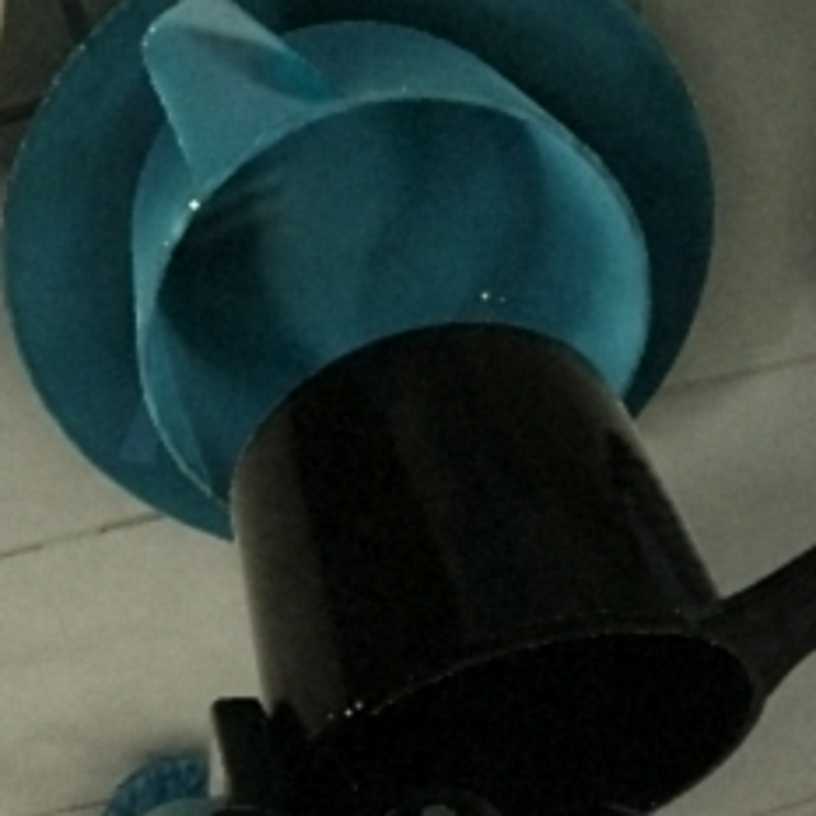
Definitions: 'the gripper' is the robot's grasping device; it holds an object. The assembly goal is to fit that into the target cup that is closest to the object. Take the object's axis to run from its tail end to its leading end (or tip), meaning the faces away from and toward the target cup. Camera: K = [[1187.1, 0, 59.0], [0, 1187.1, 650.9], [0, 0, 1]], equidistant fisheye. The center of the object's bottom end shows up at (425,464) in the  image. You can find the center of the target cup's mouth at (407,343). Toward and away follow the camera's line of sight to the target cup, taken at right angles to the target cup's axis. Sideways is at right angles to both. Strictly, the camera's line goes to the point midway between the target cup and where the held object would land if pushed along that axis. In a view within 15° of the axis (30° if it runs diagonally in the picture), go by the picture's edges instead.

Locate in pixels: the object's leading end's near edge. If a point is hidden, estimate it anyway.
(364,335)
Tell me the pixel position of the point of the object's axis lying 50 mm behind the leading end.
(508,712)
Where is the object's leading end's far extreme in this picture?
(470,564)
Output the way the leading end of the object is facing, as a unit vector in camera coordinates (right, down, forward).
[-0.08, -0.83, 0.55]
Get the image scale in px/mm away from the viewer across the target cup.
4.7
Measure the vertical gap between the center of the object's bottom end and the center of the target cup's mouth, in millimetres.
14.3 mm
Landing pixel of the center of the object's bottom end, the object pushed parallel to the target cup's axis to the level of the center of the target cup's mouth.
(405,415)
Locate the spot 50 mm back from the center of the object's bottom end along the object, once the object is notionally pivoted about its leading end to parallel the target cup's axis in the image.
(509,680)
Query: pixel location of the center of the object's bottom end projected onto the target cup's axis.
(429,389)
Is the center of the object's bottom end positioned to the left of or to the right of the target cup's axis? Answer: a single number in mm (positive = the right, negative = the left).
-5.8
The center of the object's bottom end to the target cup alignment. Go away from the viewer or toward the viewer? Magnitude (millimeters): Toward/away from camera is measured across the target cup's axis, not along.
Toward, 14.6 mm
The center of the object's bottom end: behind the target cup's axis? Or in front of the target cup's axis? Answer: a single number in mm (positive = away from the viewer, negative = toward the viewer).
14.6
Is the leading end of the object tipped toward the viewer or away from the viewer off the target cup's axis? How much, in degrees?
Toward, 10°
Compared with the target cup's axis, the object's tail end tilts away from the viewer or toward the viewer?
Away
